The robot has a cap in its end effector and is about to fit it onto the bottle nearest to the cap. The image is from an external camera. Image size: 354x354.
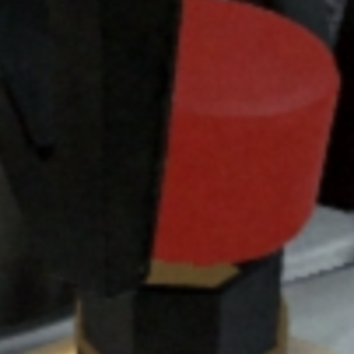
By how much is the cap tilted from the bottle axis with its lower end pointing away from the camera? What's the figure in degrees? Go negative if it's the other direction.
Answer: -8
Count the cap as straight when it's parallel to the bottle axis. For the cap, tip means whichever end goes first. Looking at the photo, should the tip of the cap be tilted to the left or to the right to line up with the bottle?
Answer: To the right.
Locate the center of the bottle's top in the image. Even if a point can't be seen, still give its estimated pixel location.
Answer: (182, 219)
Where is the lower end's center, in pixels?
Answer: (183, 191)
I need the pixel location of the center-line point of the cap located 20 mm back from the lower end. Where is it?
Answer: (205, 44)
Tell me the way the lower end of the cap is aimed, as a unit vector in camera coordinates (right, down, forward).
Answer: [-0.14, 0.90, 0.40]
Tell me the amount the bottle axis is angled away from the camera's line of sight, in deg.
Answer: 48°
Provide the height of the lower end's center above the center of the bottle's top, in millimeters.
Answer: 4.6 mm
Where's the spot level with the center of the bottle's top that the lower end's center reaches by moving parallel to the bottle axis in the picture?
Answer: (183, 219)
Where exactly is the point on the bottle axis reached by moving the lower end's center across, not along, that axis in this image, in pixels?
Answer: (182, 191)
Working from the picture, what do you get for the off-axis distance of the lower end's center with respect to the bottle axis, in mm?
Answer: 0.1 mm
